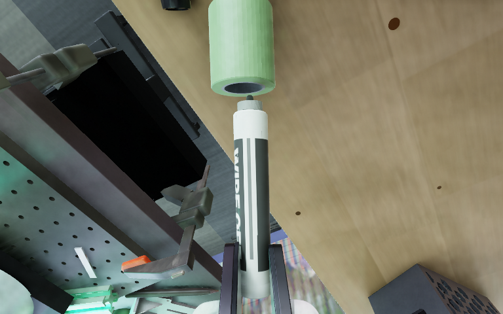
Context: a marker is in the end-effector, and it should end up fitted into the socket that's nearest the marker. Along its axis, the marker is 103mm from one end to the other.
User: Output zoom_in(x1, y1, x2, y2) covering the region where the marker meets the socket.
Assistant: zoom_in(140, 30, 330, 220)
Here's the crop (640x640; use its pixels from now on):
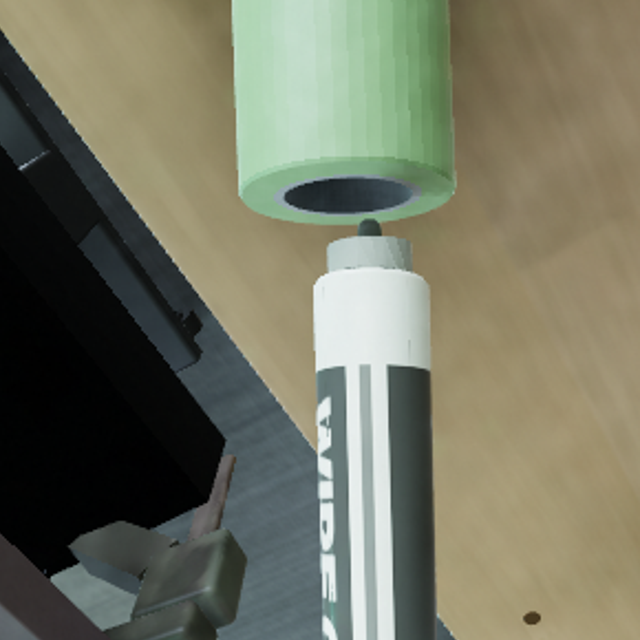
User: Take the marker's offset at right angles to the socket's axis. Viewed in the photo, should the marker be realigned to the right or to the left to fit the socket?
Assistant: Left
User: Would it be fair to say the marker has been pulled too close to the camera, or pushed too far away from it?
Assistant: pulled
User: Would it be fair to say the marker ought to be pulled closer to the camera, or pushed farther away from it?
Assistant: pushed
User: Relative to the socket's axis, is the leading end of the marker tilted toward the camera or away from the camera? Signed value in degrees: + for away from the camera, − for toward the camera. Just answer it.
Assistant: 0.3
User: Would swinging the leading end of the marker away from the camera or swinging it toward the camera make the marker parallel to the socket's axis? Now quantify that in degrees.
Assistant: toward, 0.3°
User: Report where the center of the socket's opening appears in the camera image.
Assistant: (348, 196)
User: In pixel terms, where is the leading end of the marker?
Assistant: (369, 218)
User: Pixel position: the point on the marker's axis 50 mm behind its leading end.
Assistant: (377, 543)
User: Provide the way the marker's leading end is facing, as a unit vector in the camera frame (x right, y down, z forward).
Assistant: [-0.02, -1.00, 0.03]
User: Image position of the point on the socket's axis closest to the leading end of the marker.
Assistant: (349, 226)
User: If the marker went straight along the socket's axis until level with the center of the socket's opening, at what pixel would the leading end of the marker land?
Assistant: (368, 188)
